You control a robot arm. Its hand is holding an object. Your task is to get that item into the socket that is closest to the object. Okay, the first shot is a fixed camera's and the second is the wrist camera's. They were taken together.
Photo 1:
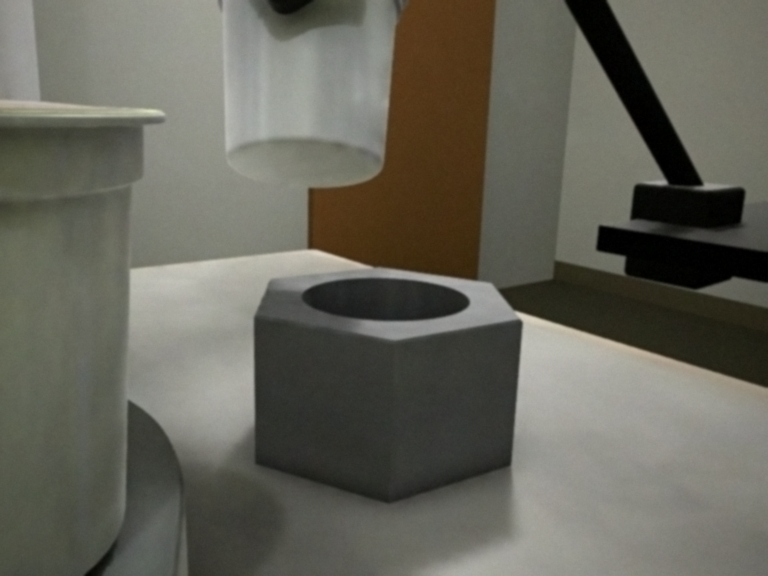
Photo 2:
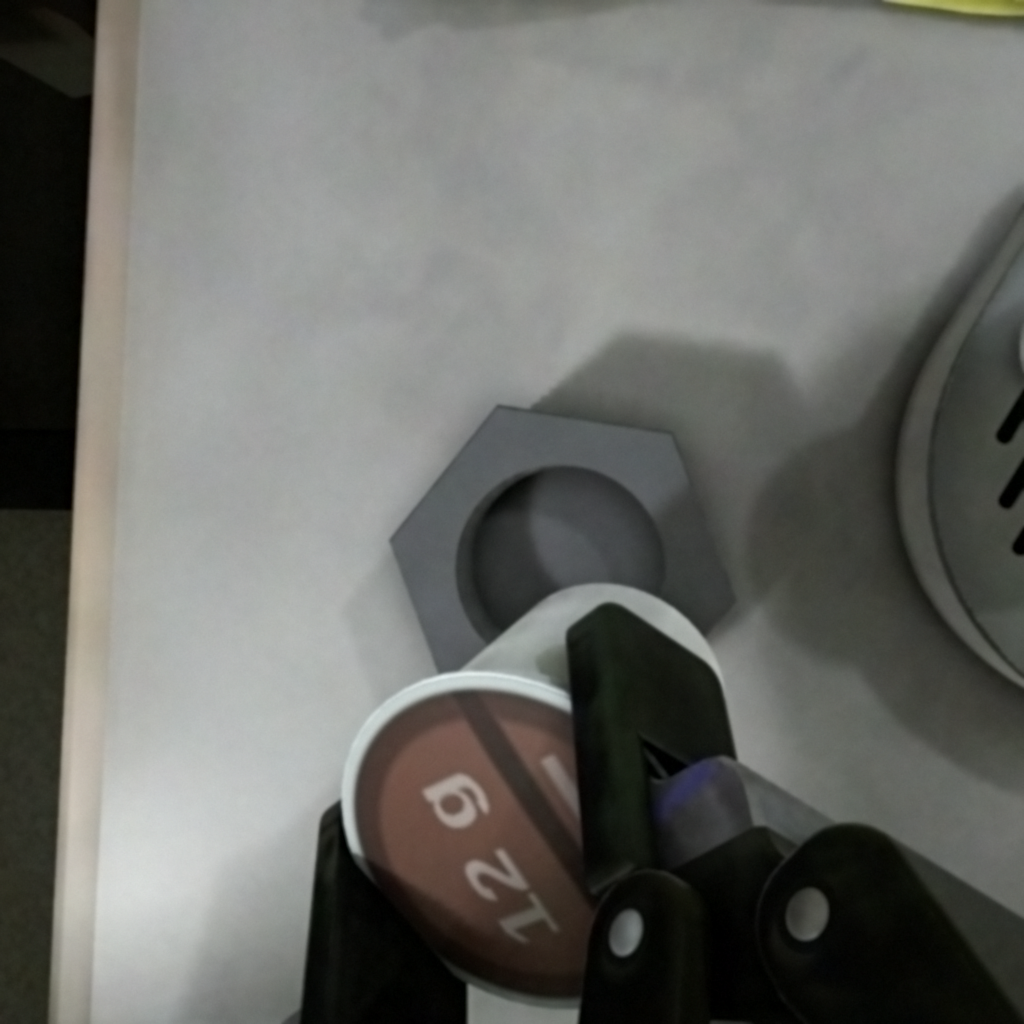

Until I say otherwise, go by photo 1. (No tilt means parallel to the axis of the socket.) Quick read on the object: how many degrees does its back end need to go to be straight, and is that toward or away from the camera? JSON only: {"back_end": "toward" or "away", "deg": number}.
{"back_end": "toward", "deg": 22}
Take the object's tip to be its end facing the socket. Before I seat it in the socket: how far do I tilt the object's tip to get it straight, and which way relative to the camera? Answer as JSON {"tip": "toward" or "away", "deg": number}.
{"tip": "away", "deg": 22}
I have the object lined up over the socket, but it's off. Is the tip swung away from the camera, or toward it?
Toward the camera.
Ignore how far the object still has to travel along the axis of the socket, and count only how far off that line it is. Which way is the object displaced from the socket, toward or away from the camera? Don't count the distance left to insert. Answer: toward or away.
away
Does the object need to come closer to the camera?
Yes.
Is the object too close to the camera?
No.
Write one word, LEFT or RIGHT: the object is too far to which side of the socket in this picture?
LEFT
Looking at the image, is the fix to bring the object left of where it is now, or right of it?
The fix is to bring it right.
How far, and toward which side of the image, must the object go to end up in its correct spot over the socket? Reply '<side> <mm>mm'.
right 19mm
